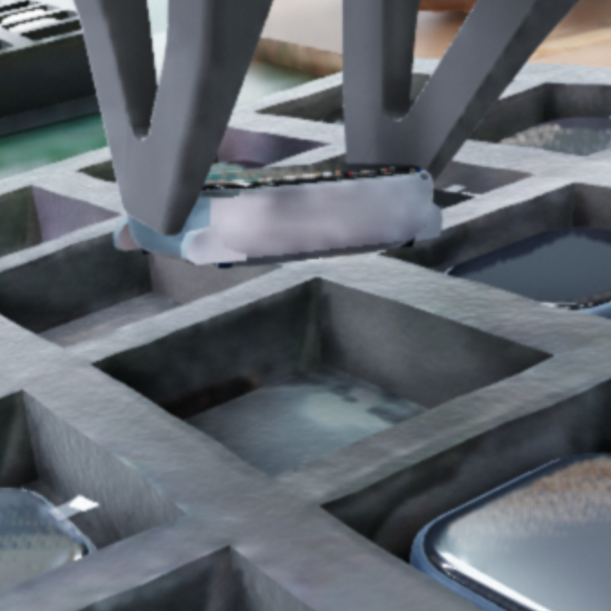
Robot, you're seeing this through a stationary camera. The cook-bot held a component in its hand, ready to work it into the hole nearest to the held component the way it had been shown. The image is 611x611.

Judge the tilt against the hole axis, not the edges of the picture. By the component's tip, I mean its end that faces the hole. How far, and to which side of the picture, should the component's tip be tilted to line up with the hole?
5° to the right
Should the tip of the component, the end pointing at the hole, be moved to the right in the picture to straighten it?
Yes
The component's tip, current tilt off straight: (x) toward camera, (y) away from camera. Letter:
x
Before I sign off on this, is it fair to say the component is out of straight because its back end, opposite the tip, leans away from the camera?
Yes
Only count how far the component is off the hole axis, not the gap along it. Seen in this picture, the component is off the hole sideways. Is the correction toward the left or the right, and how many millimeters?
Toward the right, 3.4 mm
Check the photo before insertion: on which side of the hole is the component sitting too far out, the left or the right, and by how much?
The left, 3.4 mm
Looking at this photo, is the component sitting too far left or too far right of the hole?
It's sitting too far left.
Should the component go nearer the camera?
No
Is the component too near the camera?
Yes
